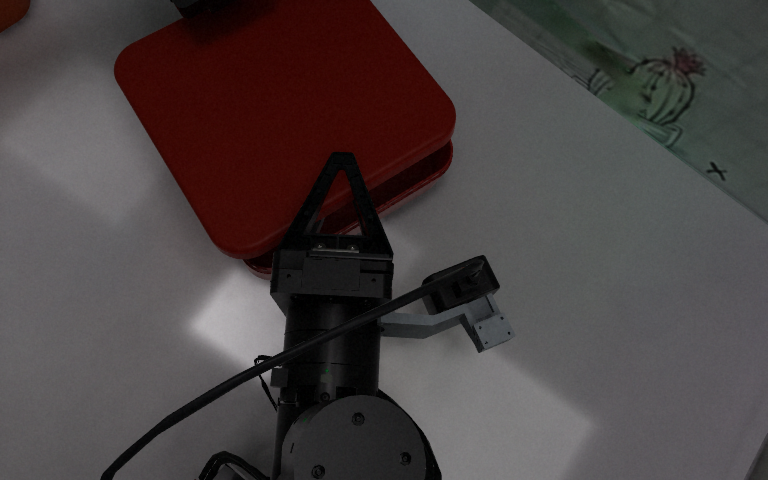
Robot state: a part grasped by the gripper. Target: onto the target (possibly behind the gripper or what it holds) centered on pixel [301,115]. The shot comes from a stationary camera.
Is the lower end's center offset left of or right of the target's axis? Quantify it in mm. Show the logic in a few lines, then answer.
Lower end at (284,98), target at (301,115)
Gap along the axis ≈ 27.2 mm
Pushed straight on, it lands at (284,112)
Its miss has a component of 16.8 px left
Scale that way ≈ 1.37 px/mm
Offset = 16.8 / 1.37 = 12.3 mm
=> left, 12.3 mm

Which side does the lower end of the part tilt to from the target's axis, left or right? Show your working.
Lower end at (284,98)
10 mm back along its center line: (282,90)
If it were straight, that would be at (284,93)
The difference has a component of 2.3 px left
At about 1.5 px/mm, that's 2.3 / 1.5 = 1.5 mm
Its top leans asin(1.5 / 10) = 9° that way, so its lower end points right
=> right

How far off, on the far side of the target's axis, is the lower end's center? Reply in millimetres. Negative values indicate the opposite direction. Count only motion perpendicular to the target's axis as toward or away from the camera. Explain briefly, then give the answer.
Lower end at (284,98), target at (301,115)
Gap along the axis ≈ 27.2 mm
Pushed straight on, it lands at (284,112)
Its miss has a component of 1.8 px away from the camera
Scale that way ≈ 1.3 px/mm
Offset = 1.8 / 1.3 = 1.4 mm
=> 1.4

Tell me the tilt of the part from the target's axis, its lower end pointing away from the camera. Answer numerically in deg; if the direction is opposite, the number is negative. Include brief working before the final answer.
If it were straight, the part would be seen about 22° from end-on
It's seen about 34° from end-on
Its top leans 34 - 22 = 12° away from the camera, so its lower end points towards the camera
=> -12

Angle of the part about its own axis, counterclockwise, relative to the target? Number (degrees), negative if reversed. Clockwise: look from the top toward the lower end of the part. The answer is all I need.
0

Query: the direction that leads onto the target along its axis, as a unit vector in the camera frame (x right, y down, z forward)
[-0.15, 0.15, 0.98]

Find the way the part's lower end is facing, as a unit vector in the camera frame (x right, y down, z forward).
[0.01, 0.35, 0.94]

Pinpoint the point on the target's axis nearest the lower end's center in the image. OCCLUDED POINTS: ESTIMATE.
(302,101)
